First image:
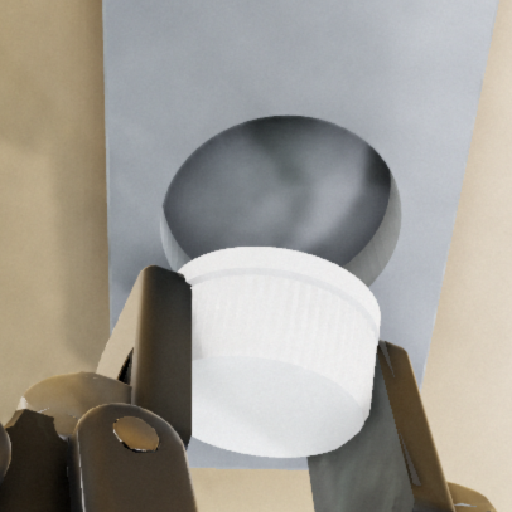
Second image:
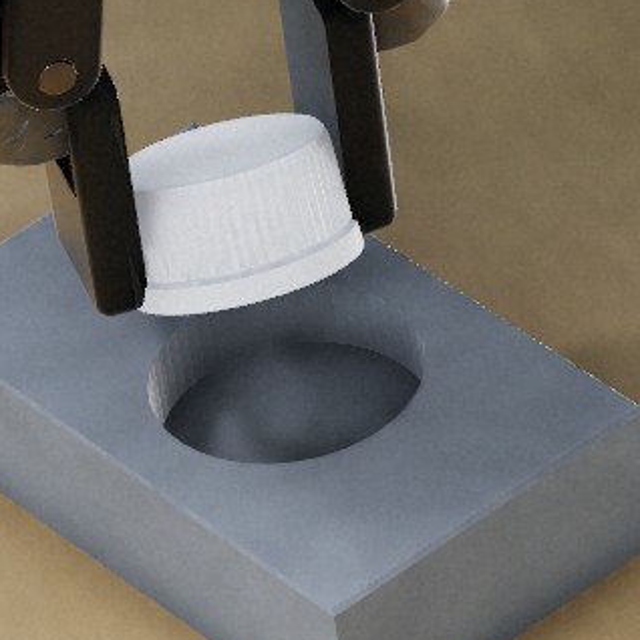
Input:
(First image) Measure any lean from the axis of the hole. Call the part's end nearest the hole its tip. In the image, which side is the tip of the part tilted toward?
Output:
Right
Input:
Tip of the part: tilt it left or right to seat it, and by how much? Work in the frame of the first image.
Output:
Left by 13°
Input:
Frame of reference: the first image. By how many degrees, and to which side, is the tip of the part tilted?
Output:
13° to the right
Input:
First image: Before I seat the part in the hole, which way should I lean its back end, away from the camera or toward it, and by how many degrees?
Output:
Toward the camera, by 20 degrees.
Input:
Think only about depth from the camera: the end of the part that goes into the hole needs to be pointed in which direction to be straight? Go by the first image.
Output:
Away from the camera
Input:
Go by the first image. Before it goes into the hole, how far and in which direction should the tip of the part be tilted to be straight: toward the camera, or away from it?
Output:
20° away from the camera
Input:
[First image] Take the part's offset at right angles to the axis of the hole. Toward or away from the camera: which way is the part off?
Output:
Away from the camera
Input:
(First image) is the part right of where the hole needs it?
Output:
no
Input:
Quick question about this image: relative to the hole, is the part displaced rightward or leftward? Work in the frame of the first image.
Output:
It's displaced leftward.
